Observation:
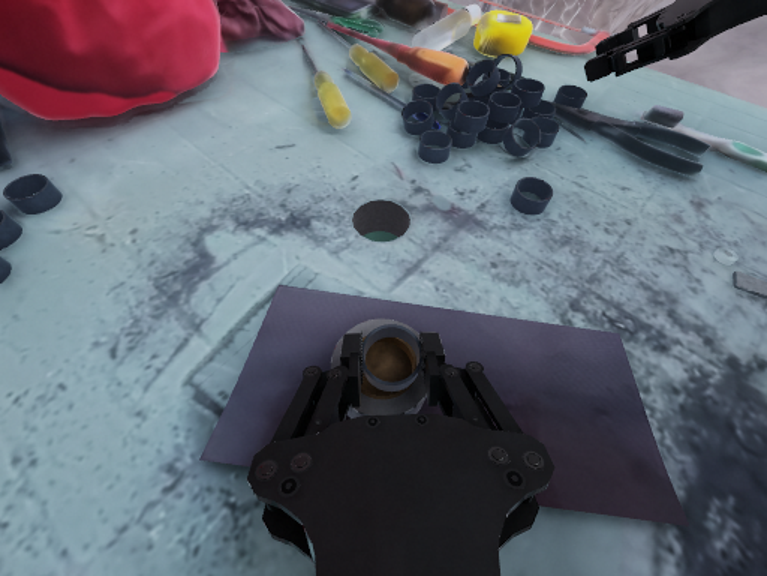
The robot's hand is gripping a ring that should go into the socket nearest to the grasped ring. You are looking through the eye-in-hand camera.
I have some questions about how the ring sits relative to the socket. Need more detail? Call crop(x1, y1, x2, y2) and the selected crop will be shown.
crop(310, 300, 470, 460)
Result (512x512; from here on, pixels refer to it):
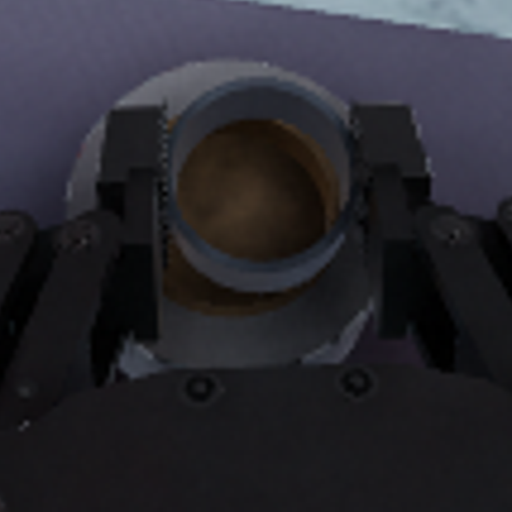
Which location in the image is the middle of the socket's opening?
(231, 204)
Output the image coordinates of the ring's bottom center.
(258, 197)
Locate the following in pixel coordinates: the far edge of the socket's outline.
(241, 112)
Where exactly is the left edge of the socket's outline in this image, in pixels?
(130, 193)
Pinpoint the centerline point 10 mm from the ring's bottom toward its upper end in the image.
(260, 179)
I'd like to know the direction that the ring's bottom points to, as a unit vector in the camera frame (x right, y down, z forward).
[-0.01, 0.46, 0.89]
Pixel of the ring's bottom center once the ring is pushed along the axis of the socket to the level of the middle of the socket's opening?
(257, 206)
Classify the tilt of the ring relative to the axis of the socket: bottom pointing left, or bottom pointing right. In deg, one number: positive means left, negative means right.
-1
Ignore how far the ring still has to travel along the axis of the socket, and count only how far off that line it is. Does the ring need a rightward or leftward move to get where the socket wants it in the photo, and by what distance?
Leftward, 4 mm
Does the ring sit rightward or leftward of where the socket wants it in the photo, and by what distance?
Rightward, 4 mm
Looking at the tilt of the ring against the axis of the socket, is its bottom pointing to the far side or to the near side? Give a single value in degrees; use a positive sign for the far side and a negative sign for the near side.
7
